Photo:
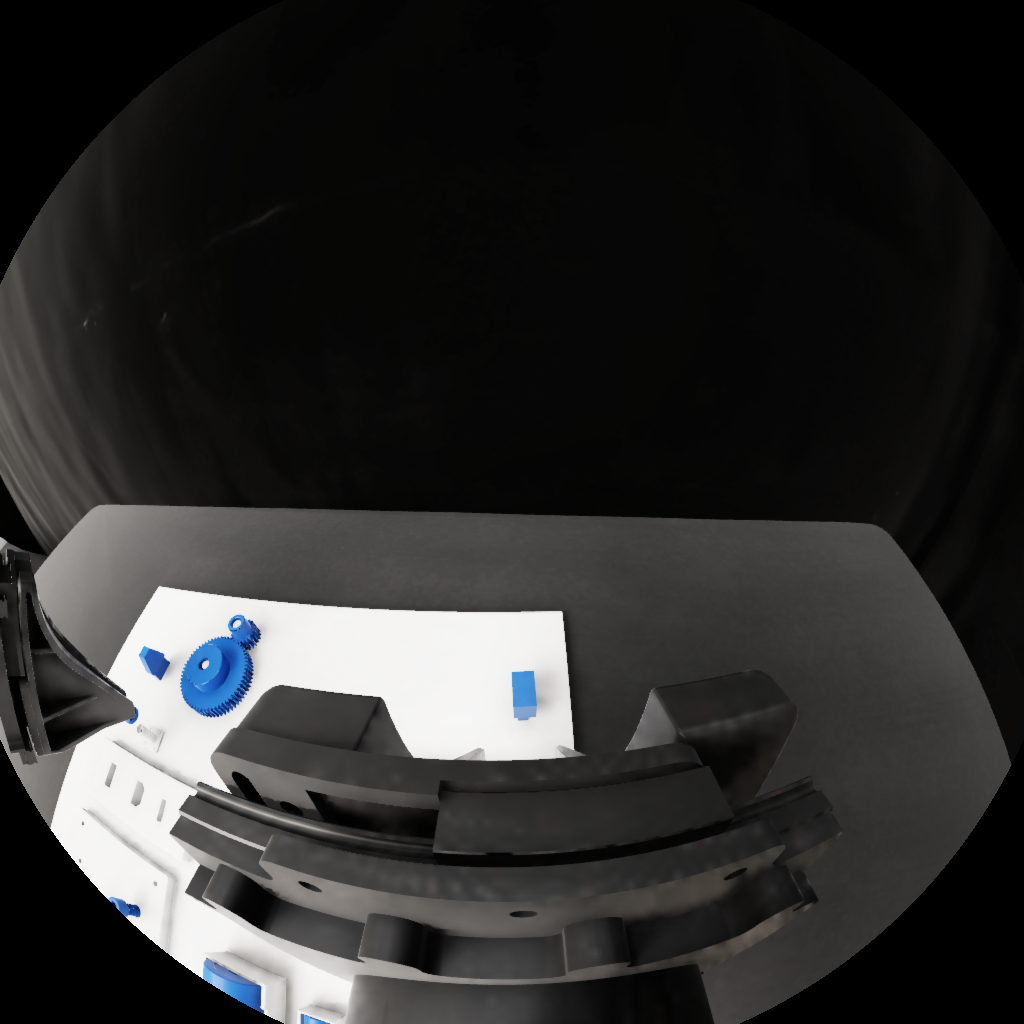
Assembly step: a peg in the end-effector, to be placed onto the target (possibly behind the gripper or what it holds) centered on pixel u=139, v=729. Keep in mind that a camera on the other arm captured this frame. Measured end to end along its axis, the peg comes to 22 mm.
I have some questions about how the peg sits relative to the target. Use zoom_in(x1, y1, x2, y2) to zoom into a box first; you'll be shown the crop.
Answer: zoom_in(90, 660, 190, 760)
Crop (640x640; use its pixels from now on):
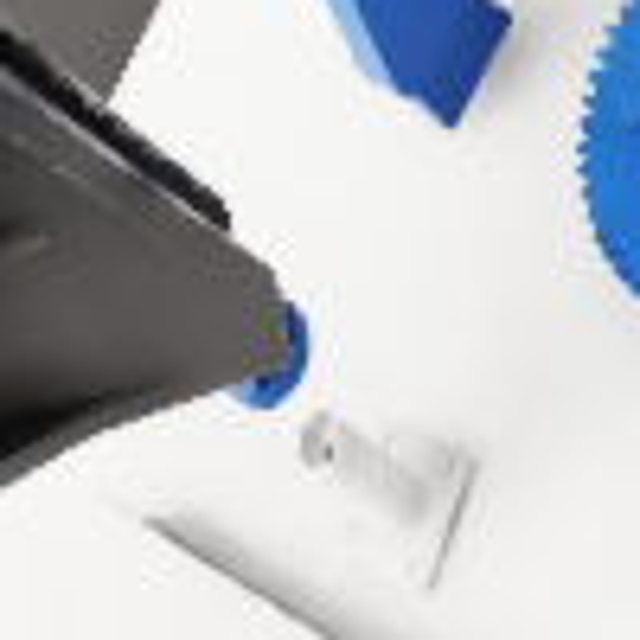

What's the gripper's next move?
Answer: Swing the peg's back end 3.7 degrees down in the image, pivoting on its leading end. Shift the peg 5 mm down in the image and 8 mm toward the camera. Then slide it straight on.
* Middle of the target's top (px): [316, 442]
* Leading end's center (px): [272, 358]
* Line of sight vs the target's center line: 52.7 degrees
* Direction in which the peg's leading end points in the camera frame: [0.00, 0.82, 0.57]
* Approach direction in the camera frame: [0.03, 0.79, 0.62]
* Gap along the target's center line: 5 mm
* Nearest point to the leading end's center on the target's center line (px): [287, 421]
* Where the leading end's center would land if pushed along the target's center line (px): [301, 380]
